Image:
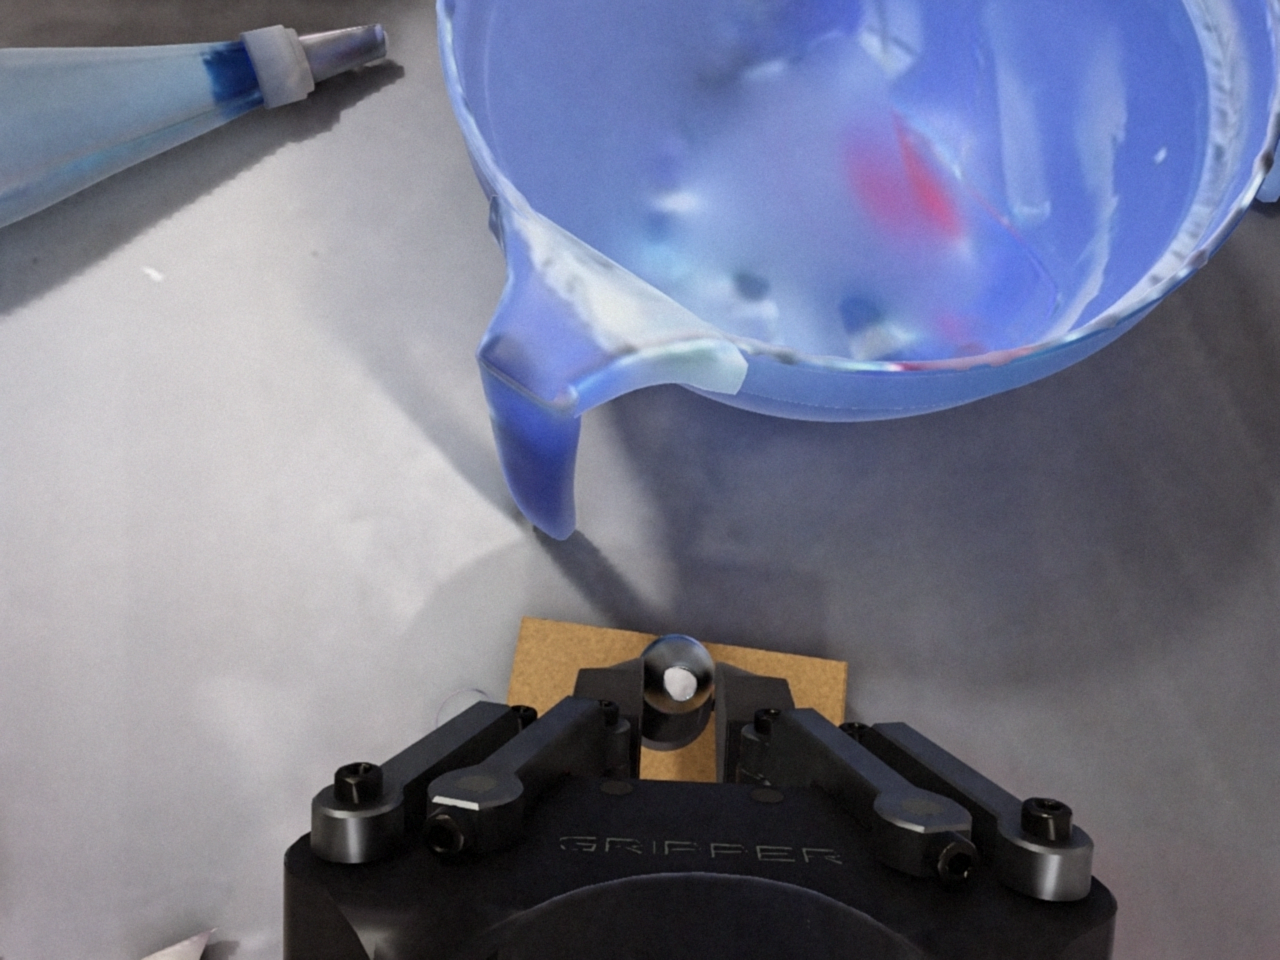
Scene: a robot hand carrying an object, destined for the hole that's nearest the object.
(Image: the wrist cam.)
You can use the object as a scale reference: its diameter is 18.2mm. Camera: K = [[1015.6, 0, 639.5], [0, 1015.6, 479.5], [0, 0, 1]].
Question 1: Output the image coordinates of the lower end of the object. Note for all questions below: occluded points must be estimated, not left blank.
(675, 674)
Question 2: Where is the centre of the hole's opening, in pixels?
(663, 701)
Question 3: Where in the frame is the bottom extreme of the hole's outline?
(664, 742)
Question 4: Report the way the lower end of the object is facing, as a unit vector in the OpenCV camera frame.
[0.00, 0.13, 0.99]
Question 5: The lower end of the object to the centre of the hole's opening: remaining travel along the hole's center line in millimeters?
Can't tell exactly from nearly end-on: probably 0 to 23 mm. A look from the side would settle it.
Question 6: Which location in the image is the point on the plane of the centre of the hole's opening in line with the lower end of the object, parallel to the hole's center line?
(672, 685)
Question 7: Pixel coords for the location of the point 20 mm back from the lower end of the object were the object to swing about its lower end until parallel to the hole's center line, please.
(679, 658)
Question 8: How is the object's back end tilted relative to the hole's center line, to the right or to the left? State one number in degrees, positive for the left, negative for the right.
0
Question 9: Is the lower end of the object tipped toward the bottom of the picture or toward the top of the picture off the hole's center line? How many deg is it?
Up, 13°
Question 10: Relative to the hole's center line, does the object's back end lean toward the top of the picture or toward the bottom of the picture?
Down
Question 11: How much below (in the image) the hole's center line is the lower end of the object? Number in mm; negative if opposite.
-3.9
